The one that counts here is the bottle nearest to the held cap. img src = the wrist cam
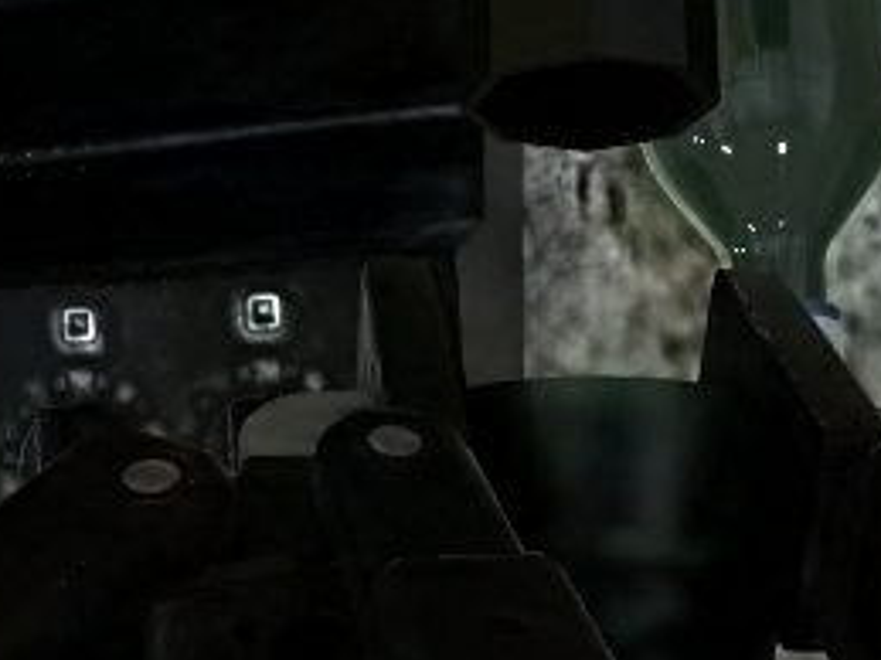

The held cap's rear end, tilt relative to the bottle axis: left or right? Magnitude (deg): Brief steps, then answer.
Leading end at (593, 410)
10 mm back along its center line: (597, 518)
If it were straight, that would be at (596, 517)
The difference has a component of 0.8 px right
At about 11.05 px/mm, that's 0.8 / 11.05 = 0.1 mm
Its rear end leans asin(0.1 / 10) = 1° that way, so its leading end points left
Answer: right, 1°
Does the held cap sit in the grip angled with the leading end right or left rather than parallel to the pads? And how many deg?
0°
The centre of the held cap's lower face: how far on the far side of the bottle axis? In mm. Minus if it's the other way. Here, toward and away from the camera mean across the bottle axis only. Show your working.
Leading end at (593, 410), bottle at (586, 106)
Gap along the axis ≈ 30.3 mm
Pushed straight on, it lands at (587, 112)
Its miss has a component of 6.3 px away from the camera
Scale that way ≈ 3.8 px/mm
Offset = 6.3 / 3.8 = 1.7 mm
Answer: 1.7
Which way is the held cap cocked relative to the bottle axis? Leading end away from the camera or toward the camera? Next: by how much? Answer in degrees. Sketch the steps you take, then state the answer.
Leading end at (593, 410)
10 mm back along its center line: (597, 518)
If it were straight, that would be at (596, 517)
The difference has a component of 0.1 px away from the camera
At about 1.57 px/mm, that's 0.1 / 1.57 = 0.1 mm
Its rear end leans asin(0.1 / 10) = 1° that way, so its leading end points toward the camera
Answer: toward, 1°
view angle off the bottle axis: 68°
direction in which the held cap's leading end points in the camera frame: [0.03, -0.95, 0.32]
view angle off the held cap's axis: 79°
